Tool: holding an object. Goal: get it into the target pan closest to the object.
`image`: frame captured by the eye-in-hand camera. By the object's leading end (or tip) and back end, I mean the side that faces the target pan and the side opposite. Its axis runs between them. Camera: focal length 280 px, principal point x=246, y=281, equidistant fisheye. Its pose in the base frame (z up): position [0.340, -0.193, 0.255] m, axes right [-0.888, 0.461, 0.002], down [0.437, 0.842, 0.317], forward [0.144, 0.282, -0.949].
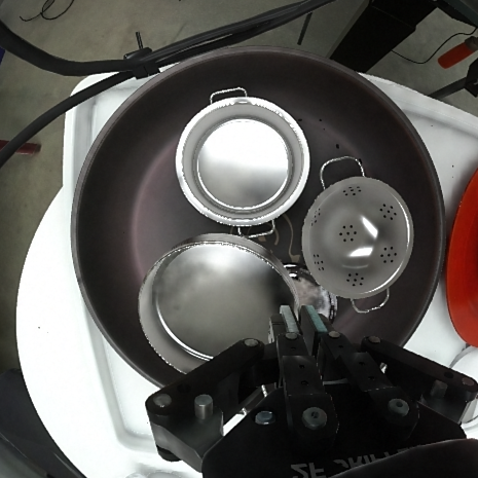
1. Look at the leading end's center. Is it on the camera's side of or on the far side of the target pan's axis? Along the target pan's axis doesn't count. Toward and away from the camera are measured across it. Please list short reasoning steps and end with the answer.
Leading end at x=221, y=306, target pan at x=265, y=253
Gap along the axis ≈ 28.0 mm
Pushed straight in, it lands at x=224, y=291
Its miss has a component of 38.2 px away from the camera
Scale that way ≈ 1.33 px/mm
Offset = 38.2 / 1.33 = 28.7 mm
So: Far side
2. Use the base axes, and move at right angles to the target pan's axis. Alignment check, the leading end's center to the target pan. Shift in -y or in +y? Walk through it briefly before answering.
Move right ≈ 29.4 mm, along [-0.88, 0.48, 0.00]
Move away from the camera ≈ -28.7 mm, along [0.48, 0.88, 0.00]
y: 29.4 × 0.48 + -28.7 × 0.88 = -11.1 mm
So: -y
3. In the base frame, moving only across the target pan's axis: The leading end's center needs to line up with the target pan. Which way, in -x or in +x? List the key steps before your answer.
Move right ≈ 29.4 mm, along [-0.88, 0.48, 0.00]
Move away from the camera ≈ -28.7 mm, along [0.48, 0.88, 0.00]
x: 29.4 × -0.88 + -28.7 × 0.48 = -39.6 mm
So: -x
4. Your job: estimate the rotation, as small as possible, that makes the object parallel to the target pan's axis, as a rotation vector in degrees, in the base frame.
[3, -6, 0]
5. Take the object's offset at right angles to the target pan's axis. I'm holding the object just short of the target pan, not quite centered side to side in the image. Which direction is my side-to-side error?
Leftward.
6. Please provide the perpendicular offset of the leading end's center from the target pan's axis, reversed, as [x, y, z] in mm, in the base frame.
[-39.5, -11.1, 0.0]
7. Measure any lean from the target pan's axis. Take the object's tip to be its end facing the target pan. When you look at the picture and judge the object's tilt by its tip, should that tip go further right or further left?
The tip should go further left.
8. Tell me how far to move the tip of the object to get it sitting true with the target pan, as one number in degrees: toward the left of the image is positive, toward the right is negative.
4°
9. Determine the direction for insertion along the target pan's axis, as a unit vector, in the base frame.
[0.00, 0.00, -1.00]
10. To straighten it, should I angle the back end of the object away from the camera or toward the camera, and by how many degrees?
Toward the camera, 5 degrees
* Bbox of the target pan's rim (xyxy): [77, 51, 441, 411]
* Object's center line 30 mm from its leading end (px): x=213, y=332
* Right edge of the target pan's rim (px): x=439, y=261
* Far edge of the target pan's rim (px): x=258, y=411
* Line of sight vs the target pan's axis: 13°
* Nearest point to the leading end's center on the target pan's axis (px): x=268, y=263
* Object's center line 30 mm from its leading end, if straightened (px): x=216, y=327
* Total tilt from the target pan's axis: 7°
